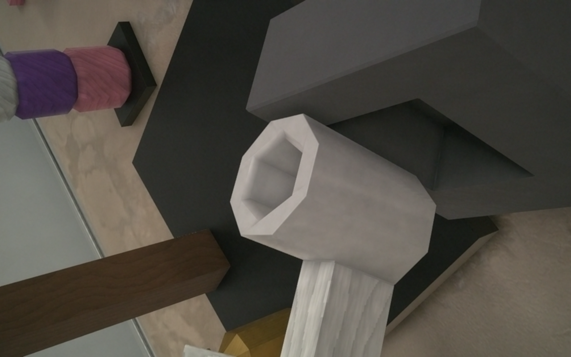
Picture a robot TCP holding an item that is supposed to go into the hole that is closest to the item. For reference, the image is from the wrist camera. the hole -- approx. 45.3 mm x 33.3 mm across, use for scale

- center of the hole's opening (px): (427, 151)
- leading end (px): (346, 149)
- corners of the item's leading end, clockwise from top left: (267, 121), (306, 112), (421, 176), (379, 180)
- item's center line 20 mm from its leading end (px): (329, 222)
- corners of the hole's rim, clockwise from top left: (319, 127), (418, 97), (535, 176), (433, 191)
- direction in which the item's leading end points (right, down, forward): [0.24, -0.93, 0.27]
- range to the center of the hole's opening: 17.4 cm
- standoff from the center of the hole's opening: 3.2 mm
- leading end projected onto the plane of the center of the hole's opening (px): (349, 138)
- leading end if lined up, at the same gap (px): (425, 162)
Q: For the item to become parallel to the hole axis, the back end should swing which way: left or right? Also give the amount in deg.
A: 1 deg right
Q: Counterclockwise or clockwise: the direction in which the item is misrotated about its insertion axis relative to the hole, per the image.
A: clockwise
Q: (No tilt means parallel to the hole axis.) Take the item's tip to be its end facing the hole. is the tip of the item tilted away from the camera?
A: no
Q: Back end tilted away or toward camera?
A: away
